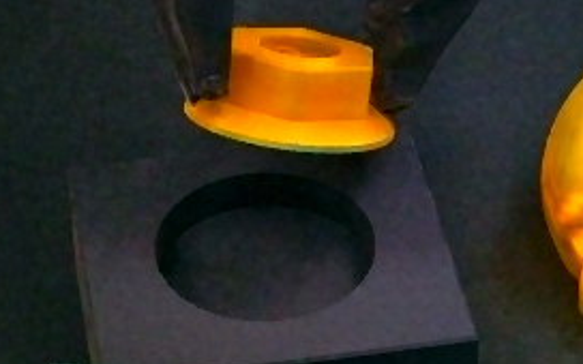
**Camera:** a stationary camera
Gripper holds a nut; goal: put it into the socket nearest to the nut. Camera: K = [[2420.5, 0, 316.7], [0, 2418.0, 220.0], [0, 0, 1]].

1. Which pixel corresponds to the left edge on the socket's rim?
[154, 246]
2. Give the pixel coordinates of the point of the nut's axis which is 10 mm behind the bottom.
[297, 61]
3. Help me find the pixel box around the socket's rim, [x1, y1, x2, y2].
[155, 172, 375, 321]
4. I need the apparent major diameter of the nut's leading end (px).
211 px
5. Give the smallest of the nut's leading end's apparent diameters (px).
56 px
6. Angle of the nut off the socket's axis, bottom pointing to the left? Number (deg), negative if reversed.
8.4
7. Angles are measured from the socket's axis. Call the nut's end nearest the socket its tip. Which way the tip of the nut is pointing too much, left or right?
It points too much to the left.
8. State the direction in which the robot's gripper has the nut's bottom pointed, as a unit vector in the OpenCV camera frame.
[-0.13, 0.94, 0.30]
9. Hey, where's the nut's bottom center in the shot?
[289, 120]
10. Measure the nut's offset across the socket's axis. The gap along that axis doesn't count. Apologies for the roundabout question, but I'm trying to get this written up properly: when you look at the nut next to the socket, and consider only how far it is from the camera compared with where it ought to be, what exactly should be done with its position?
Move it closer to the camera
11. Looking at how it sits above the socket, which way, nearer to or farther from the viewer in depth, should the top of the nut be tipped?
Toward the viewer
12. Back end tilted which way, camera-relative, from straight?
Away from the camera.
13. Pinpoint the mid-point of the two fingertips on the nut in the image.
[288, 112]
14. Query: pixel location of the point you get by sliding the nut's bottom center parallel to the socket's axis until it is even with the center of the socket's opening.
[290, 190]
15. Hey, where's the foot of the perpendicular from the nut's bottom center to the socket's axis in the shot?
[263, 174]
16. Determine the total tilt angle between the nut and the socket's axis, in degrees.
25.3 deg
